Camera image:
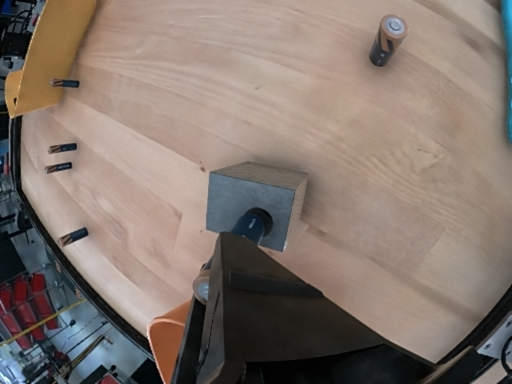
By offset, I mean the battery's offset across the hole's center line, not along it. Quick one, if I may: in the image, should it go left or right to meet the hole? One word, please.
right
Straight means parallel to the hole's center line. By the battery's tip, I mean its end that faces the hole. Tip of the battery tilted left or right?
Left
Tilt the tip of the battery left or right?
Right
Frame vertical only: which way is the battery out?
Toward the bottom
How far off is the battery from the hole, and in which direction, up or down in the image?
1.1 mm down
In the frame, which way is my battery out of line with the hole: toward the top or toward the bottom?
bottom
